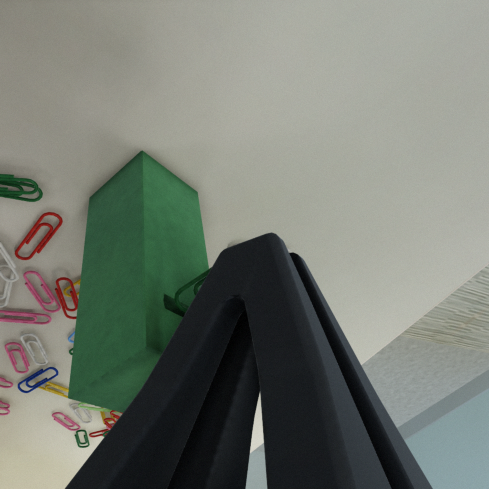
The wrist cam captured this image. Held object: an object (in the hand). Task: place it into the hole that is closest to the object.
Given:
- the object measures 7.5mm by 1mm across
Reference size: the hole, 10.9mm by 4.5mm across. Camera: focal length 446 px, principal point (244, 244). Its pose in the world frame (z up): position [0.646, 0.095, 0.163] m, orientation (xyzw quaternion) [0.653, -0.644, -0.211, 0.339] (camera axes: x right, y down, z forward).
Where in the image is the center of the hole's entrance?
(179, 308)
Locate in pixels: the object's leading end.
(178, 307)
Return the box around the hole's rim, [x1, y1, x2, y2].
[162, 293, 195, 323]
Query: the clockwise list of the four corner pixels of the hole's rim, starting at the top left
(162, 293), (194, 309), (195, 323), (163, 307)
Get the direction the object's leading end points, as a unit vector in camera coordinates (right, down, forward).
[-0.78, 0.52, 0.34]
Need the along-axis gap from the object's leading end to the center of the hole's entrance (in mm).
2.5 mm
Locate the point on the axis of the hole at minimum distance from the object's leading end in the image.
(186, 303)
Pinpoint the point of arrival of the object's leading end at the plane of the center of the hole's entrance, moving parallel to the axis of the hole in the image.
(170, 312)
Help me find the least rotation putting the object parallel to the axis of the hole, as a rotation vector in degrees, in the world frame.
[-1, -1, 2]
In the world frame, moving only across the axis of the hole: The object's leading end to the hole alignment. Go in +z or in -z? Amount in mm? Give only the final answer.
-z, 2.5 mm
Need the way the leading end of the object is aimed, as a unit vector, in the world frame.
[-0.67, 0.74, 0.01]
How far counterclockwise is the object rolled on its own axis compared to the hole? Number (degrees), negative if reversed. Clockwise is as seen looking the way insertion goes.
-27
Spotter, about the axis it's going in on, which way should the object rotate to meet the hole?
Counterclockwise
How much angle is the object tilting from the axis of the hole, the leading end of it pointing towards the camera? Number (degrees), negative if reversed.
2
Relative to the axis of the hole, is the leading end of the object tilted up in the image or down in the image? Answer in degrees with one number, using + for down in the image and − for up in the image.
-1
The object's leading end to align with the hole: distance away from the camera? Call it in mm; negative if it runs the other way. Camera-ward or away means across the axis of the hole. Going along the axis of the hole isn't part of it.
4.0
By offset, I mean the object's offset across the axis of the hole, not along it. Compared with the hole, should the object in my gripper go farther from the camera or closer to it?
It should go farther from the camera.
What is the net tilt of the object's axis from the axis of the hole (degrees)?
3 degrees
